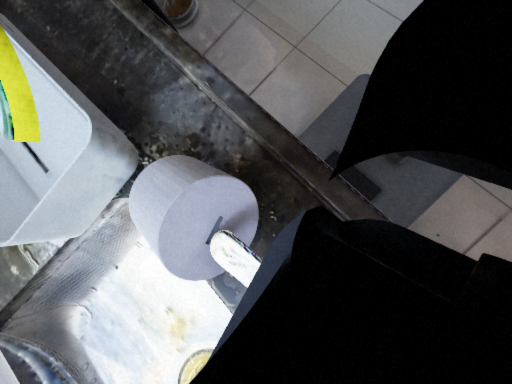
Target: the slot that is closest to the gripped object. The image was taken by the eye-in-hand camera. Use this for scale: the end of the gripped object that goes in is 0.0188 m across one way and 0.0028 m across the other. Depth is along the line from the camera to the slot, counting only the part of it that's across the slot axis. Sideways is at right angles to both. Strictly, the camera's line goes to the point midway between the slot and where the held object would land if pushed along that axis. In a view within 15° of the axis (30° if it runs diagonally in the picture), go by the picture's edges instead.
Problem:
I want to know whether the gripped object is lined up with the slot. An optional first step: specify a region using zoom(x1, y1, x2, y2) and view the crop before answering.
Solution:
zoom(180, 180, 280, 280)
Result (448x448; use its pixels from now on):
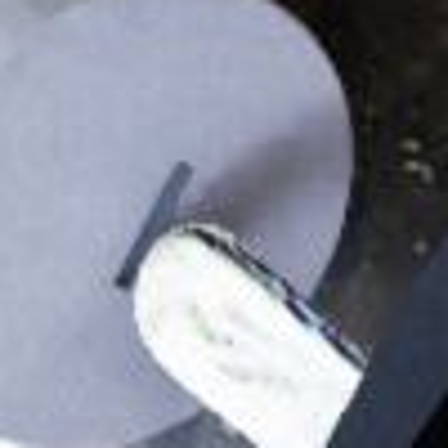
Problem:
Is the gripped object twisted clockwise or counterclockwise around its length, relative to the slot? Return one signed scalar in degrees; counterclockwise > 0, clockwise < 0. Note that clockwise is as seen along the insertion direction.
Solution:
0
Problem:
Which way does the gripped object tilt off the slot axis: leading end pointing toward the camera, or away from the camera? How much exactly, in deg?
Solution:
Toward, 5°
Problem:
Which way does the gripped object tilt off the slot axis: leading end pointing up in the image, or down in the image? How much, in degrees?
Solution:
0°
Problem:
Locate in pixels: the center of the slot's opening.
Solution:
(154, 225)
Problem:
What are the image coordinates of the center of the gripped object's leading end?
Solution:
(149, 258)
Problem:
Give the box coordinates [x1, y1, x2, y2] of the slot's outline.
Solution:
[114, 161, 193, 289]
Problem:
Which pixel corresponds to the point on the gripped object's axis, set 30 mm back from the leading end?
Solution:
(285, 375)
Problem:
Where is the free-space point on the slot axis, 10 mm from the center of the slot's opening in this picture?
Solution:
(191, 256)
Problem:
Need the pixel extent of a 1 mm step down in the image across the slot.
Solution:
7.5
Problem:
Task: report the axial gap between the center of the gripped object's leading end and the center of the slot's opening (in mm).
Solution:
1.2 mm
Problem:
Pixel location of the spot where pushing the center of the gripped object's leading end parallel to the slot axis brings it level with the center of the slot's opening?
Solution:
(145, 254)
